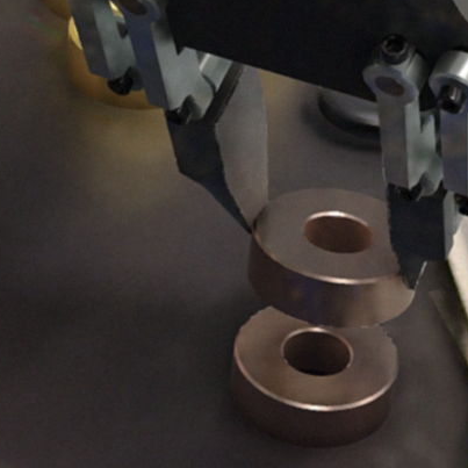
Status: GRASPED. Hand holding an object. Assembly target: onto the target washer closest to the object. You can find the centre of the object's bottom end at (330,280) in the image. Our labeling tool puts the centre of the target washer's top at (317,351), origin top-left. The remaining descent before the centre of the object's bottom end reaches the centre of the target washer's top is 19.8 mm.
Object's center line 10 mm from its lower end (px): (336,245)
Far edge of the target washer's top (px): (324,299)
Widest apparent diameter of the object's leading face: 169 px
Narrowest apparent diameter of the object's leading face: 93 px
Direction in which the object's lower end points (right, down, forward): [-0.11, 0.82, 0.56]
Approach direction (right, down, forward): [-0.09, 0.77, 0.63]
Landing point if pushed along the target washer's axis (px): (321,343)
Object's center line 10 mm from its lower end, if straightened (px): (335,247)

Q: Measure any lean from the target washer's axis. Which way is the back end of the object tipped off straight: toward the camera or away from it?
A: The back end is tipped away from the camera.

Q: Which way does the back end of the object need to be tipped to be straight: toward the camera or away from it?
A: The back end needs to be tipped toward the camera.

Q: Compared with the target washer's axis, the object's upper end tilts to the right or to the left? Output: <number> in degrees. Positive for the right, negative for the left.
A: 0.7

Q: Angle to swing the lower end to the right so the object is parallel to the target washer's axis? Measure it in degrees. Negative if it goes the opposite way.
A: 0.7

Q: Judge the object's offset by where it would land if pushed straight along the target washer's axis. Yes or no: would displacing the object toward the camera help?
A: Yes
